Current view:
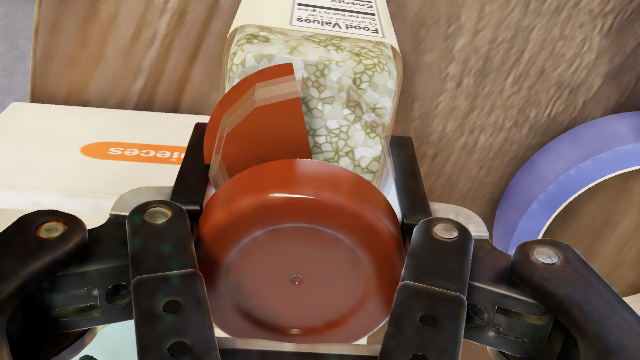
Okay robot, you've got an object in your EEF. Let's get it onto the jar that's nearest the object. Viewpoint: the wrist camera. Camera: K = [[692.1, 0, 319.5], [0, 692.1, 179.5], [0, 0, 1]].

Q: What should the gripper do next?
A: Swing the object's tail end 4° nearer to the camera, pivoting on its leading end. Shift the object 15.6 mm nearer to the camera. Then slide it straight on.
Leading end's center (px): (298, 244)
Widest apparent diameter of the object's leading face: 206 px
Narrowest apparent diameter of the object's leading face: 160 px
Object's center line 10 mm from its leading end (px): (297, 275)
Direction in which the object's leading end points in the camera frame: [0.00, -0.56, 0.83]
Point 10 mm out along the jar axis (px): (299, 202)
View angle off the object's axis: 39°
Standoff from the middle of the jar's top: 2.5 mm
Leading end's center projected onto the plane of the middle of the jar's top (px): (299, 238)
